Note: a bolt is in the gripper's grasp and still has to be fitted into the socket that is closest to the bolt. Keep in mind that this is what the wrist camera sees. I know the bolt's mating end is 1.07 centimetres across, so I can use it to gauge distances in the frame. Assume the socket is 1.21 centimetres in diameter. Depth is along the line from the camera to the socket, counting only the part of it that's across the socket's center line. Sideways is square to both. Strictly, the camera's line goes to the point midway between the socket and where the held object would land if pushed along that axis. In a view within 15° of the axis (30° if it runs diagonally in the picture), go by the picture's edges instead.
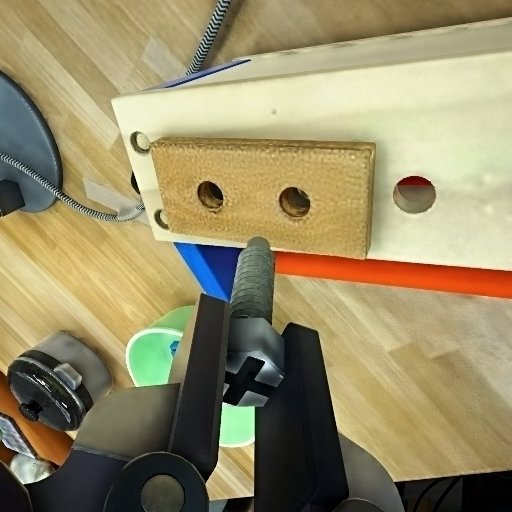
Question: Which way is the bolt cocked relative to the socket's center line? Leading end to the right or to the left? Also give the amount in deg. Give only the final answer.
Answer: Left, 18 degrees
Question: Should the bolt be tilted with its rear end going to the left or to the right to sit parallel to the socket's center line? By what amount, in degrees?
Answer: Left, 18 degrees
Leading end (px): [258, 245]
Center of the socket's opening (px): [294, 203]
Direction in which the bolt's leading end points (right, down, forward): [0.07, -0.57, 0.82]
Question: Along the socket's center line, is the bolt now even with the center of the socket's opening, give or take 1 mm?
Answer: No
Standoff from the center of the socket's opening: 33 mm
